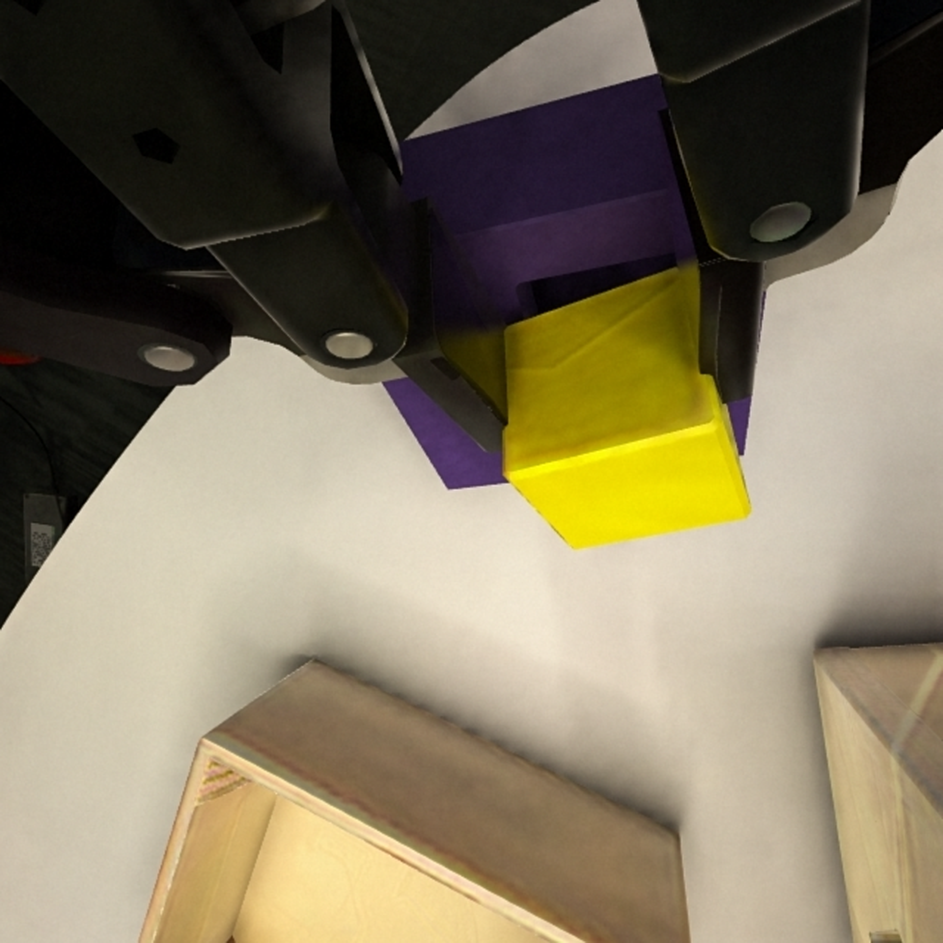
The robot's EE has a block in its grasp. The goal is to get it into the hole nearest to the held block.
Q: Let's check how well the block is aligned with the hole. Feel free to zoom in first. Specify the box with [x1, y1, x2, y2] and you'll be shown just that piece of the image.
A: [410, 190, 790, 570]
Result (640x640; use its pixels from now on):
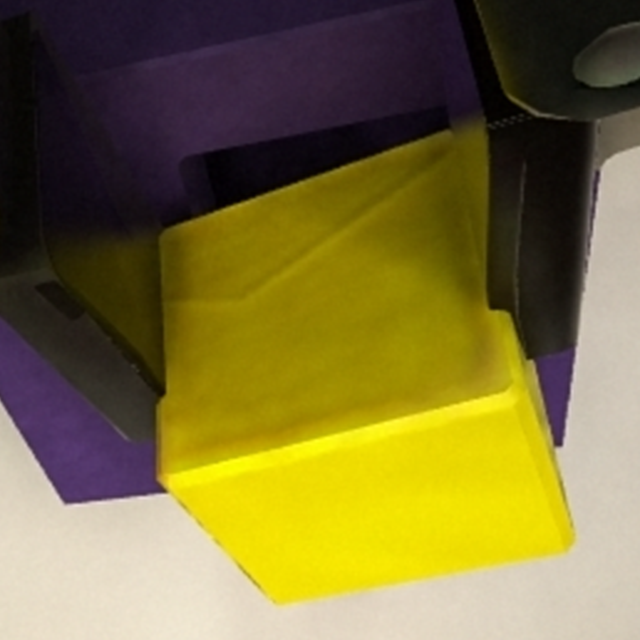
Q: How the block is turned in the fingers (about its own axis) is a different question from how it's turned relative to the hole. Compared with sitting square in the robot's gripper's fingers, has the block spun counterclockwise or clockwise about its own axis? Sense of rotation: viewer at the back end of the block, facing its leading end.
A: Counterclockwise
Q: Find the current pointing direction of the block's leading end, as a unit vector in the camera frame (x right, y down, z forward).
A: [0.03, -0.85, 0.52]
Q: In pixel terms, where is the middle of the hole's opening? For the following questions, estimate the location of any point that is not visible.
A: [354, 234]
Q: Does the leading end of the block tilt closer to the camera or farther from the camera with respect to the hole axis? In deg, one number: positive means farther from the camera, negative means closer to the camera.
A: -1
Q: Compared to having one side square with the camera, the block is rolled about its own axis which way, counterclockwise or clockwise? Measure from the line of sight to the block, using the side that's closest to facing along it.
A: Counterclockwise
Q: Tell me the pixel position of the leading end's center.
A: [343, 267]
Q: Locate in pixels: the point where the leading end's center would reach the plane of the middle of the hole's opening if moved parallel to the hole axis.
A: [339, 234]
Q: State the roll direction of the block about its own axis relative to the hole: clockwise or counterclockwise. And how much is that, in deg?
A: 12 degrees counterclockwise
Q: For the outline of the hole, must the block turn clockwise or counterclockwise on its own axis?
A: Clockwise
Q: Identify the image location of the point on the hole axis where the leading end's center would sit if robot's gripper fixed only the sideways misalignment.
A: [358, 267]
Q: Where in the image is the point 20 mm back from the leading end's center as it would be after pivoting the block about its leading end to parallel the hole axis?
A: [361, 427]
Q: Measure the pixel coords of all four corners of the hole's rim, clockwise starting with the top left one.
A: [175, 158], [520, 90], [509, 301], [229, 343]
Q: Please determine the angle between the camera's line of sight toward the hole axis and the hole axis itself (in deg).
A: 46
